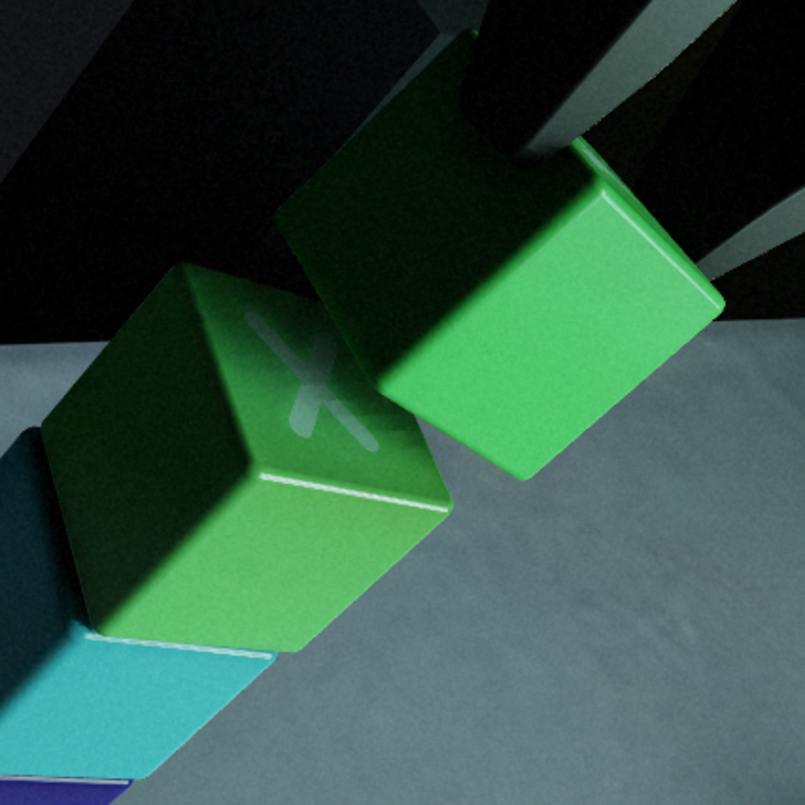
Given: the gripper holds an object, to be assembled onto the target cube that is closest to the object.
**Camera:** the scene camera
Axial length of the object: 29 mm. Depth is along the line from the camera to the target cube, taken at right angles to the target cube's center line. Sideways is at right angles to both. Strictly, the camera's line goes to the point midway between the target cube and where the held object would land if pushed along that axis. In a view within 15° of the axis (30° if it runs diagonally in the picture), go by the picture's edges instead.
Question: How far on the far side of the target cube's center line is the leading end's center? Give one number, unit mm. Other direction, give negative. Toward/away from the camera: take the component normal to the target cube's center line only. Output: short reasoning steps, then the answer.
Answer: Leading end at (396, 351), target cube at (320, 383)
Gap along the axis ≈ 6.0 mm
Pushed straight on, it lands at (362, 385)
Its miss has a component of 27.8 px further from the camera
Scale that way ≈ 4.61 px/mm
Offset = 27.8 / 4.61 = 6.0 mm
Answer: 6.0

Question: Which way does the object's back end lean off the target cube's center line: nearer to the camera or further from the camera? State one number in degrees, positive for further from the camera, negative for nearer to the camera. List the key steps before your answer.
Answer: If it were straight, the object would be seen about 62° from end-on
It's seen about 78° from end-on
Its back end leans 78 - 62 = 16° further from the camera, so its leading end points nearer to the camera
Answer: 16

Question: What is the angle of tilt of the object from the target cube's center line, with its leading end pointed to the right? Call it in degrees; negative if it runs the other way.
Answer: -3

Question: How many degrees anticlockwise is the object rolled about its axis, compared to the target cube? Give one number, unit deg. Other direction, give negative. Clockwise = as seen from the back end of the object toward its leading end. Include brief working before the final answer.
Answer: Across its leading end, its midline runs from (345, 268) to (454, 444)
Matched to the target cube, that would run from (341, 265) to (458, 446)
So it's rolled about 3° clockwise
Answer: -3

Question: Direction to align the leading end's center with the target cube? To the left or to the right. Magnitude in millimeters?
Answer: left, 3.5 mm

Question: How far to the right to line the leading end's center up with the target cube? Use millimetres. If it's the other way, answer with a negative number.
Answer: -3.5

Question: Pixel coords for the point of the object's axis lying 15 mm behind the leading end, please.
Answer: (498, 257)

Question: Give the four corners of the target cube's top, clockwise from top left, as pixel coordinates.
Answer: (173, 252), (373, 311), (463, 511), (253, 473)

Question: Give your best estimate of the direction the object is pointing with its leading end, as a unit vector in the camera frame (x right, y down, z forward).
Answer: [-0.72, 0.66, 0.23]

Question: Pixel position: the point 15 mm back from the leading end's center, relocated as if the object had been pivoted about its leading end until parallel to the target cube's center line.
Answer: (487, 259)

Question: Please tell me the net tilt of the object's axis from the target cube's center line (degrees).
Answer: 15 deg
